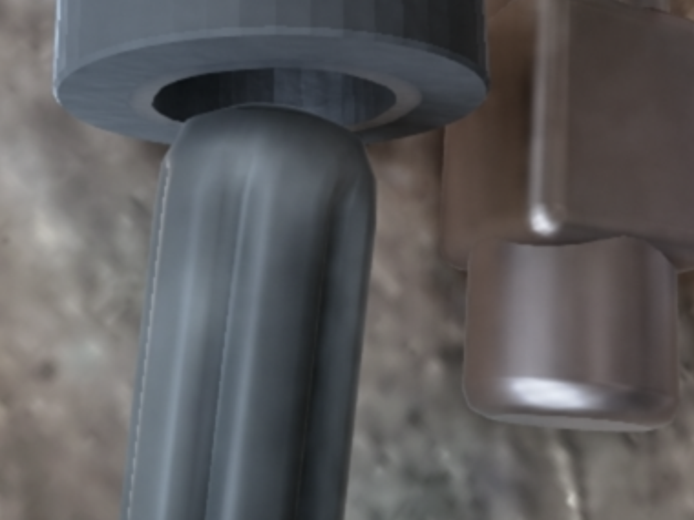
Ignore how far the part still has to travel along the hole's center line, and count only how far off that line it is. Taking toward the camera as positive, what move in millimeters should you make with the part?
-4.7 mm

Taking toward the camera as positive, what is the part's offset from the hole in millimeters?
4.7 mm

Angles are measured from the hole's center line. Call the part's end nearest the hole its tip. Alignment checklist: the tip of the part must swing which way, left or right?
left

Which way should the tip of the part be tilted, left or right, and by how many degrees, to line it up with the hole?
Left, 6 degrees
